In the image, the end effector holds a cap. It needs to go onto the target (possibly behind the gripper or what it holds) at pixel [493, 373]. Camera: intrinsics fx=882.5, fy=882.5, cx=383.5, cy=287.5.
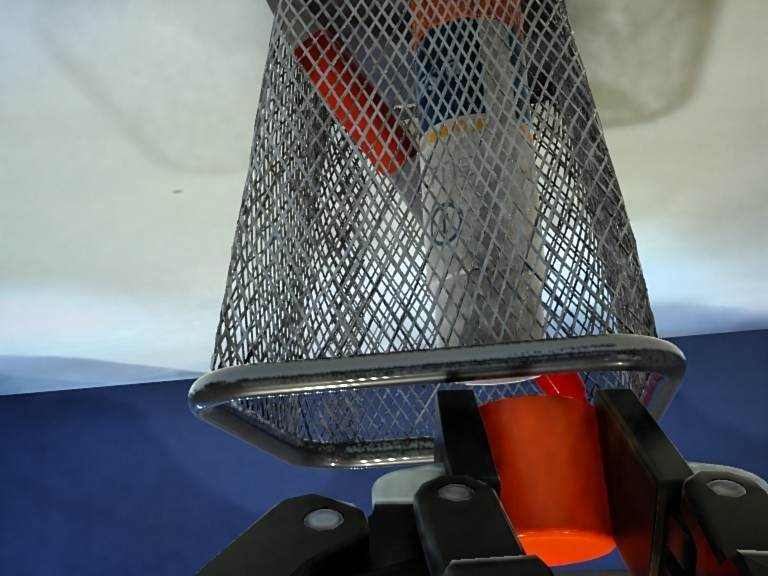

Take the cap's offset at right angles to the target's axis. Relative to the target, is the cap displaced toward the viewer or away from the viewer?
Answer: Toward the viewer
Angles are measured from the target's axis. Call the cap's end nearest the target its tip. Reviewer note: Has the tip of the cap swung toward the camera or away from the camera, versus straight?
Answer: The tip has swung 10.1° away from the camera.
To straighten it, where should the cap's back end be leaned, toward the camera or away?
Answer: It should be leaned away from the camera.
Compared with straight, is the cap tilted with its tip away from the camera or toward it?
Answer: It's tilted with its tip away from the camera.
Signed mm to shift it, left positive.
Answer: 6 mm
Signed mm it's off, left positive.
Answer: -6 mm
